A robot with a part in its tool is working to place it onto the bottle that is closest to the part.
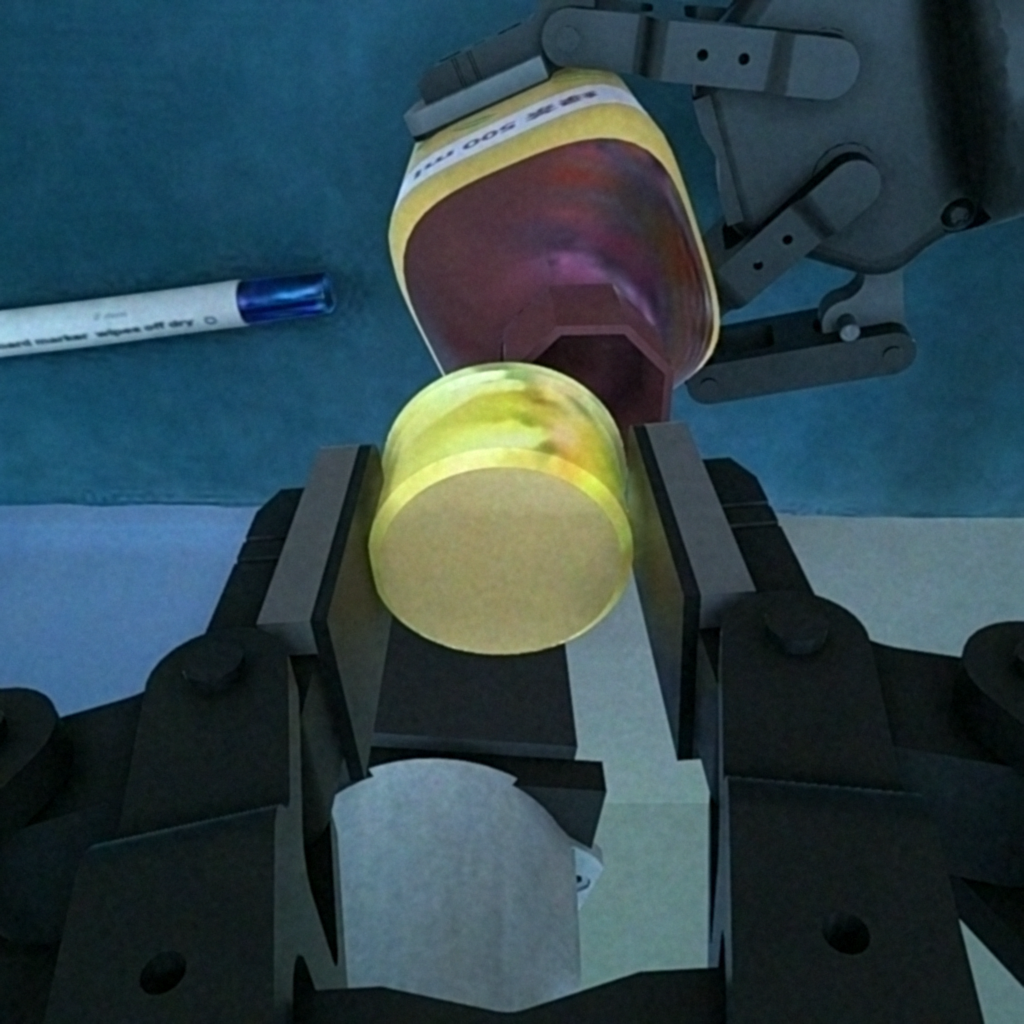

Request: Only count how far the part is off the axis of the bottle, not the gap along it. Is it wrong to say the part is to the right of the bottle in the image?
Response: Yes
